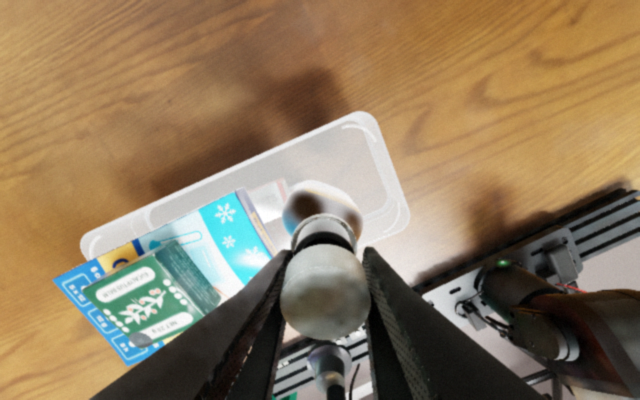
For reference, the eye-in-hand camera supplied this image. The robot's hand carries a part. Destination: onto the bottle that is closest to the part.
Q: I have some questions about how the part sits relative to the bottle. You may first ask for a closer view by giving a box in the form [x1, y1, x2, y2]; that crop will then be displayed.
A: [260, 200, 410, 350]
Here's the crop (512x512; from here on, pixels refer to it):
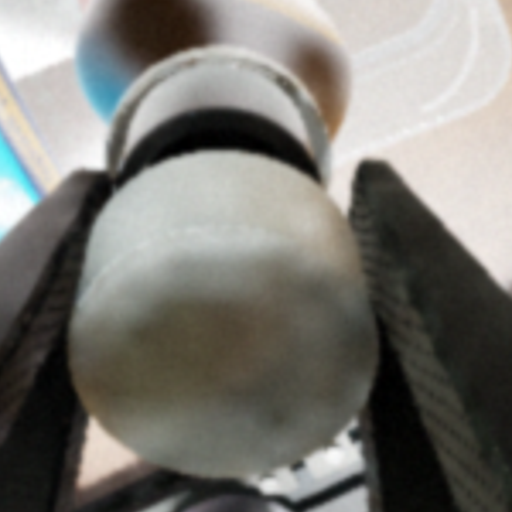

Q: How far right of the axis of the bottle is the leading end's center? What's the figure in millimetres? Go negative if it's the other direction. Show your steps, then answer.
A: Leading end at [222, 271], bottle at [219, 209]
Gap along the axis ≈ 4.1 mm
Pushed straight on, it lands at [221, 252]
Its miss has a component of 1.2 px right
Scale that way ≈ 8.59 px/mm
Offset = 1.2 / 8.59 = 0.1 mm
Answer: 0.1

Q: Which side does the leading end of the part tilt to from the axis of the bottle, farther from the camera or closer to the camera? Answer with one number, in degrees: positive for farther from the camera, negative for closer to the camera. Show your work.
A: If it were straight, the part would be seen about 31° from end-on
It's seen about 37° from end-on
Its tail end leans 37 - 31 = 6° farther from the camera, so its leading end points closer to the camera
Answer: -6

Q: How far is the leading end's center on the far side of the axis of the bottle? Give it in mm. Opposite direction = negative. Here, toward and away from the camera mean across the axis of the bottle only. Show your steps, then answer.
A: Leading end at [222, 271], bottle at [219, 209]
Gap along the axis ≈ 4.1 mm
Pushed straight on, it lands at [221, 252]
Its miss has a component of 43.7 px farther from the camera
Scale that way ≈ 7.92 px/mm
Offset = 43.7 / 7.92 = 5.5 mm
Answer: 5.5
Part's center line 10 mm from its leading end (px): [222, 335]
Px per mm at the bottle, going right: 8.6
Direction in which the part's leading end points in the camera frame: [0.02, -0.31, 0.95]
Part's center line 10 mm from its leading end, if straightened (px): [224, 325]
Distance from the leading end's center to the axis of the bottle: 5.5 mm
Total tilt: 7°
